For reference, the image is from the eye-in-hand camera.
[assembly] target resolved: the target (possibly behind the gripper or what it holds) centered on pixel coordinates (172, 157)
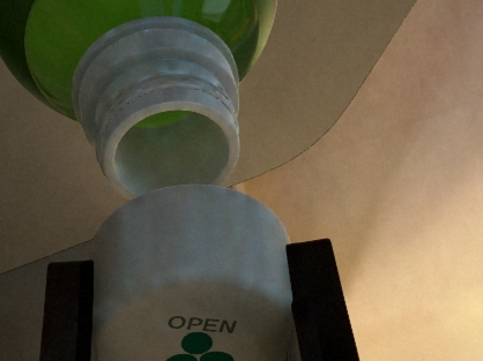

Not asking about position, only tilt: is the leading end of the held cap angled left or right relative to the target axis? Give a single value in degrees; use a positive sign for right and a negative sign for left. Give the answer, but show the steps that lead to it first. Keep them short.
Leading end at (189, 252)
10 mm back along its center line: (193, 304)
If it were straight, that would be at (201, 302)
The difference has a component of 8.3 px left
At about 7.06 px/mm, that's 8.3 / 7.06 = 1.2 mm
Its tail end leans asin(1.2 / 10) = 7° that way, so its leading end points right
Answer: +7
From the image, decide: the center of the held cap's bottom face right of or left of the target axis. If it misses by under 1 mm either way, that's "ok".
ok
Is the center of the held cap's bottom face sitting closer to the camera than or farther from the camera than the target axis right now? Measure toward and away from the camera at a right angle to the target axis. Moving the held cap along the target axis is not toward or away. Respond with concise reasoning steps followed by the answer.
Leading end at (189, 252), target at (172, 157)
Gap along the axis ≈ 31.2 mm
Pushed straight on, it lands at (160, 125)
Its miss has a component of 33.9 px closer to the camera
Scale that way ≈ 4.36 px/mm
Offset = 33.9 / 4.36 = 7.8 mm
Answer: Closer
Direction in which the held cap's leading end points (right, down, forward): [-0.06, -0.67, 0.74]
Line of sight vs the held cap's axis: 48 deg
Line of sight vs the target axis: 41 deg
